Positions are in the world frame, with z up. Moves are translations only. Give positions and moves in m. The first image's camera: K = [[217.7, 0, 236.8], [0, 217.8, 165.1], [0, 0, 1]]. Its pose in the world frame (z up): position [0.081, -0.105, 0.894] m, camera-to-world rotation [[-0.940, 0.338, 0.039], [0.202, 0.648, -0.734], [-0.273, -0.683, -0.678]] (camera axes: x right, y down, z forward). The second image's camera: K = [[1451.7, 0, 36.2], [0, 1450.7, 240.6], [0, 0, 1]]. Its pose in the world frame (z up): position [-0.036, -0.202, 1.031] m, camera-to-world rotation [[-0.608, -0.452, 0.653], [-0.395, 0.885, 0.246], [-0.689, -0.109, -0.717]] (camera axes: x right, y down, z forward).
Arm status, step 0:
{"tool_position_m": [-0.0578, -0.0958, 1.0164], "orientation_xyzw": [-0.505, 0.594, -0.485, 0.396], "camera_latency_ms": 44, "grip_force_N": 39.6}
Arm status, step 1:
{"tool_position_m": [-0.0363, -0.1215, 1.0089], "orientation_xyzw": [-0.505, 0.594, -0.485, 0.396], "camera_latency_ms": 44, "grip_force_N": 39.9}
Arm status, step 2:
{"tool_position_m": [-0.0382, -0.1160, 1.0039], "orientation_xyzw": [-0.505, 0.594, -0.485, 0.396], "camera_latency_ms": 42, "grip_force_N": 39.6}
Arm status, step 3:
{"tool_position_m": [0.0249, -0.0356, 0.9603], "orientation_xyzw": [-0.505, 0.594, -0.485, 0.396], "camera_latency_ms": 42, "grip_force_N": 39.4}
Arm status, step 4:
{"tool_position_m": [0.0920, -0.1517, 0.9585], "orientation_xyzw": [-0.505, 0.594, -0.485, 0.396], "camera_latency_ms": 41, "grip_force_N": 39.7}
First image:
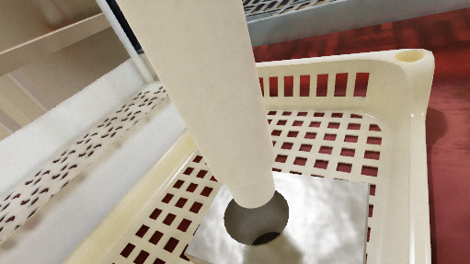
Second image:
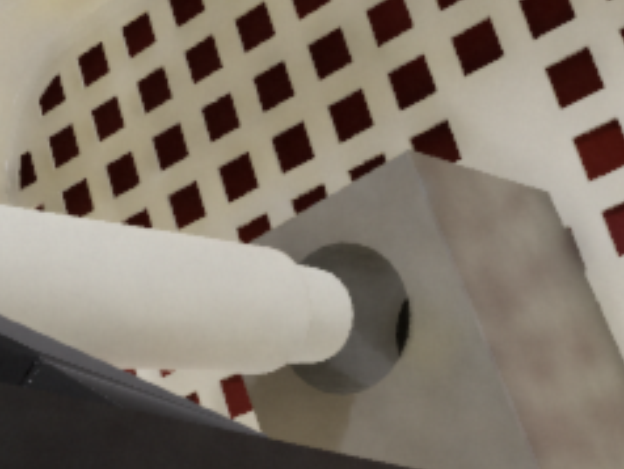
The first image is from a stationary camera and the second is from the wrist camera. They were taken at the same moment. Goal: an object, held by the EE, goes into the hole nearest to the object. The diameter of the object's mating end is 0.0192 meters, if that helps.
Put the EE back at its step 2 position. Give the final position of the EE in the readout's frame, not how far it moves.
[-0.0382, -0.1160, 1.0039]
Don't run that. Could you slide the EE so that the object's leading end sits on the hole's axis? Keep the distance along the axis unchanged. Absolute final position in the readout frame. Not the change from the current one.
[0.0943, -0.1509, 0.9585]
